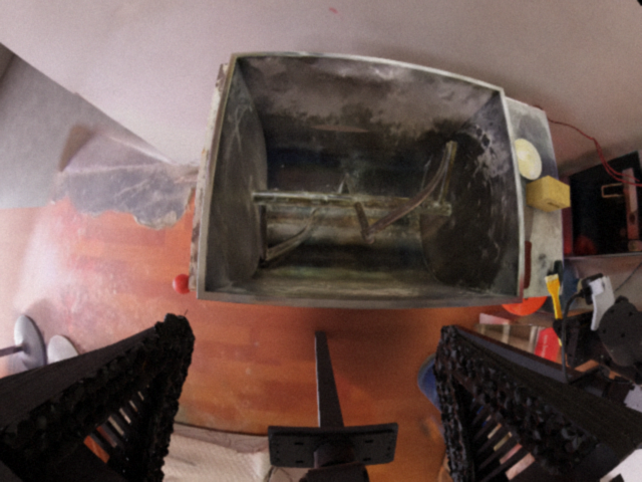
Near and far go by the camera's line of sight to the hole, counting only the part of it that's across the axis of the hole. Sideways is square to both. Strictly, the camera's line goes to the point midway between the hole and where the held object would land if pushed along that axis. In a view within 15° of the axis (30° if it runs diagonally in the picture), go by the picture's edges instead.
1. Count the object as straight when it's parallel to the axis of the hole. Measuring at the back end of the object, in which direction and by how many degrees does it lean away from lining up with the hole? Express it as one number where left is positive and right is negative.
-21°
